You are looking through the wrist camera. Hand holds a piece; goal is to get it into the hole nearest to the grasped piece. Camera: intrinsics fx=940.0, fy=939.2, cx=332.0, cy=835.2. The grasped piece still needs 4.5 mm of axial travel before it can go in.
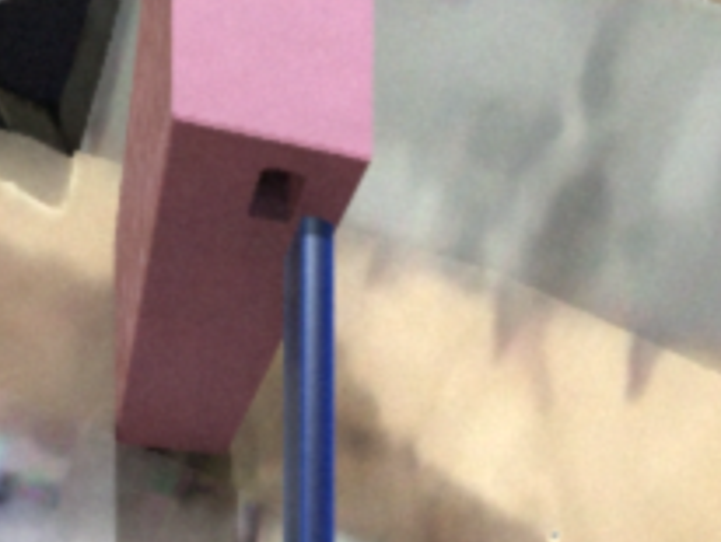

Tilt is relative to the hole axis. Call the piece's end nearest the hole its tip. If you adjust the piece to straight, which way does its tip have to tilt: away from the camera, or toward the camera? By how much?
Toward the camera, 6 degrees
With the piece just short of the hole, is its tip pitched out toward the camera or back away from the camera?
Back away from the camera
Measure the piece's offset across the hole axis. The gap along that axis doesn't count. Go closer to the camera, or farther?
Closer.
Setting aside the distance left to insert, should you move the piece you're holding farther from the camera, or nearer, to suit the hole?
Nearer
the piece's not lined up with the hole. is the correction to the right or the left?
to the left
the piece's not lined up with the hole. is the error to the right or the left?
to the right
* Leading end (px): (308, 240)
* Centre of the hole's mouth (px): (276, 196)
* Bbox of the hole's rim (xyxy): [246, 165, 308, 224]
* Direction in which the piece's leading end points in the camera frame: [0.00, -1.00, 0.08]
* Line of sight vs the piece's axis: 53°
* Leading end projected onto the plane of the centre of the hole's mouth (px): (308, 205)
